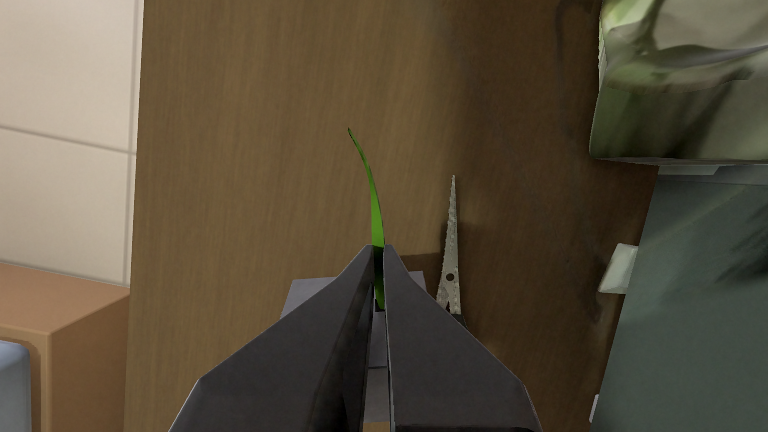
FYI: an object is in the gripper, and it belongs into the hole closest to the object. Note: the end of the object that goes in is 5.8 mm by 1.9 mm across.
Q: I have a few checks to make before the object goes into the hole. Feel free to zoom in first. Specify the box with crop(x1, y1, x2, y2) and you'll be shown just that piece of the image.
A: crop(330, 240, 440, 350)
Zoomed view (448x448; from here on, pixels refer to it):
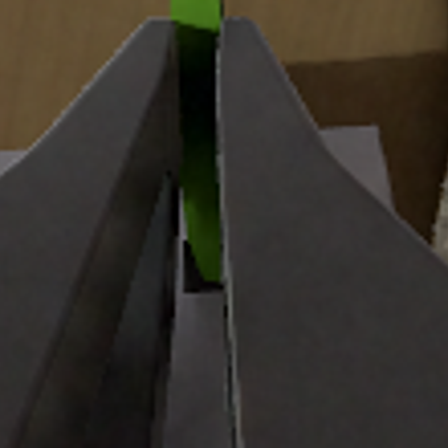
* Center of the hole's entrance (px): [232, 262]
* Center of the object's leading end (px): [214, 274]
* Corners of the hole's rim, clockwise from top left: [182, 239], [280, 233], [285, 287], [182, 293]
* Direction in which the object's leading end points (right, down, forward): [0.06, 0.84, 0.55]
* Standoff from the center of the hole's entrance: 2 mm
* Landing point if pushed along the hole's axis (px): [215, 286]
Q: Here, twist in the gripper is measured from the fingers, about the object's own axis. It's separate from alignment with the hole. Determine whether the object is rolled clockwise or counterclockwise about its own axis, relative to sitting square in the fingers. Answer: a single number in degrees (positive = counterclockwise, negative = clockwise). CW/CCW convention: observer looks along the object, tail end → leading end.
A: -7
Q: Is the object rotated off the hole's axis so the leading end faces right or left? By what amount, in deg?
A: Left, 1 degree
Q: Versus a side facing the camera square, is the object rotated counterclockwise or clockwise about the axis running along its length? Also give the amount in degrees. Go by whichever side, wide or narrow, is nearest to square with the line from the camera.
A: Clockwise, 13 degrees
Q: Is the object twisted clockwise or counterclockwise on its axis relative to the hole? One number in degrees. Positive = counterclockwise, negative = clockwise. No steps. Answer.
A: -10
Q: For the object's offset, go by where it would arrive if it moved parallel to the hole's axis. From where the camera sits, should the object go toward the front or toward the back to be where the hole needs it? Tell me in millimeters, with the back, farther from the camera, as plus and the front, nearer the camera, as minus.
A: +3 mm
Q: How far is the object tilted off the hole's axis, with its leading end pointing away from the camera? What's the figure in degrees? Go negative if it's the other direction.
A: 1
